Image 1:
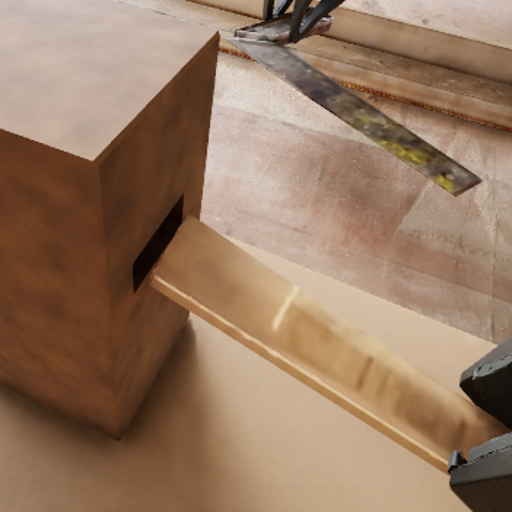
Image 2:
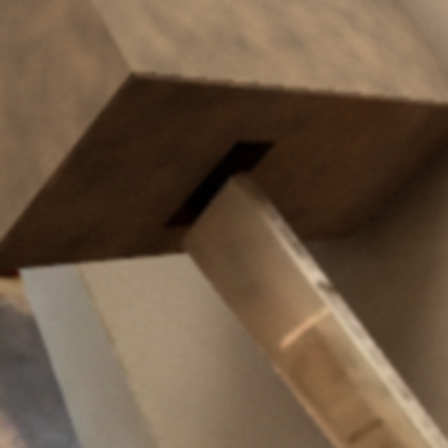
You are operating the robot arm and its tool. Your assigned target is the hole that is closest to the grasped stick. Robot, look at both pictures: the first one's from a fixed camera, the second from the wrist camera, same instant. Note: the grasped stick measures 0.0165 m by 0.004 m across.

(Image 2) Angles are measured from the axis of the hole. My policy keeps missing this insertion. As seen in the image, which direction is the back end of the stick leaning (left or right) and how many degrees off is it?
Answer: Right, 7 degrees
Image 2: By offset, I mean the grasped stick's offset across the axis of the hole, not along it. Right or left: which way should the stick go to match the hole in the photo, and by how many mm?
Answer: Right, 2.6 mm
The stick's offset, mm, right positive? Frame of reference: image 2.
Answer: -2.6 mm
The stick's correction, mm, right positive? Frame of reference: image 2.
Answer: 2.6 mm
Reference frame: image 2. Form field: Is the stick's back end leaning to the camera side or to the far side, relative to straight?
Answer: The back end leans 13° to the far side.
